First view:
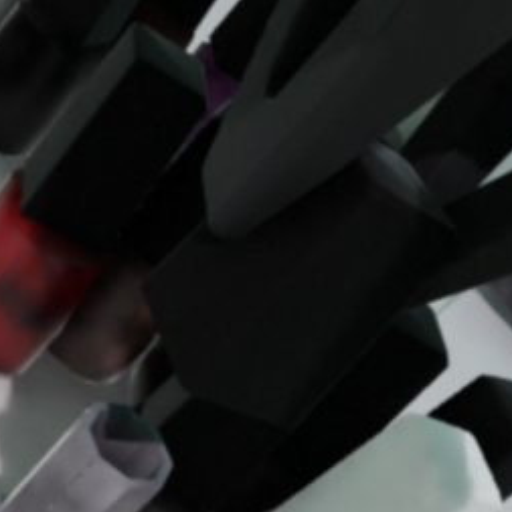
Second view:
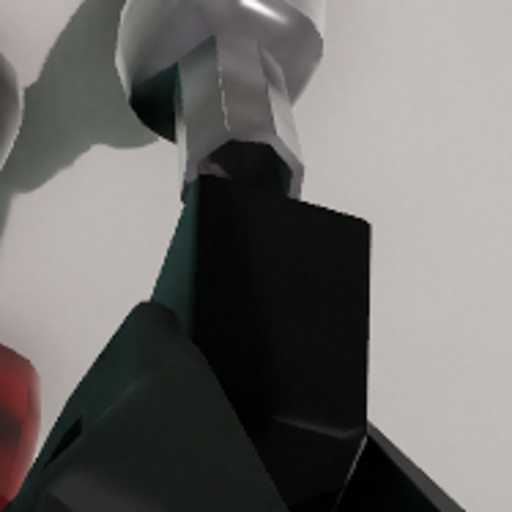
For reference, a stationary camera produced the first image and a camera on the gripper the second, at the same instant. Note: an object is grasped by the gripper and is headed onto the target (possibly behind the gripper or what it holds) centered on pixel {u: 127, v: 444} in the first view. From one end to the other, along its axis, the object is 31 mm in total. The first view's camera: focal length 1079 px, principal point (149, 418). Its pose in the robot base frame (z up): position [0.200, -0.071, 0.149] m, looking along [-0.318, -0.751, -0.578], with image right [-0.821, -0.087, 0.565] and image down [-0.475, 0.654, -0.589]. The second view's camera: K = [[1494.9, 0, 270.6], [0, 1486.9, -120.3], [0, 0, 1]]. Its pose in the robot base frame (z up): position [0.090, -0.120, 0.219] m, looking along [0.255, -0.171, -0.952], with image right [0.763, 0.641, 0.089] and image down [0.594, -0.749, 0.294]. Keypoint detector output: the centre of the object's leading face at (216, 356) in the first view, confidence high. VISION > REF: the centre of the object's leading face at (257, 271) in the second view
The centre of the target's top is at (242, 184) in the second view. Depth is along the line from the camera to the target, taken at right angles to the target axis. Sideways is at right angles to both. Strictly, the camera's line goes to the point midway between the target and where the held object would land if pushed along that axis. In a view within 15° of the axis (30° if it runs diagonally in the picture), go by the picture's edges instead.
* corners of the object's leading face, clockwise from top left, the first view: (137, 279), (245, 326), (296, 432), (182, 391)
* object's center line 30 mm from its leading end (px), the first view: (387, 178)
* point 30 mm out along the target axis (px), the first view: (265, 300)
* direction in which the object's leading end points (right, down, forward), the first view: [-0.61, 0.63, 0.48]
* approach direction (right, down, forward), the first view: [-0.56, 0.59, 0.58]
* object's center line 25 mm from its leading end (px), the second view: (252, 435)
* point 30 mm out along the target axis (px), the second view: (264, 330)
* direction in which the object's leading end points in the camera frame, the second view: [0.01, -0.34, 0.94]
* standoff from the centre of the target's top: 2.00 cm
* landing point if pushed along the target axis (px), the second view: (244, 180)
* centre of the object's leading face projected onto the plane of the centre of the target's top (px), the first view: (128, 447)
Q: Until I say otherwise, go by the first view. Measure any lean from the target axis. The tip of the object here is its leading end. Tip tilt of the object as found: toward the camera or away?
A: As found, the tip is tilted 6° toward the camera.
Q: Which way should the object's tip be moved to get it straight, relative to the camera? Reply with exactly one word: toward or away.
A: away
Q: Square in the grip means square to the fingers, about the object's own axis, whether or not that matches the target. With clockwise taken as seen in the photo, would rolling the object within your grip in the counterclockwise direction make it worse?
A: Yes
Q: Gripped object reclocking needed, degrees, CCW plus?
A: -15°
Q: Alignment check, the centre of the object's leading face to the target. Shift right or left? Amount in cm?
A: left, 0.04 cm
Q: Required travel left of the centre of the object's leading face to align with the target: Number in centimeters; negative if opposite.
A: 0.04
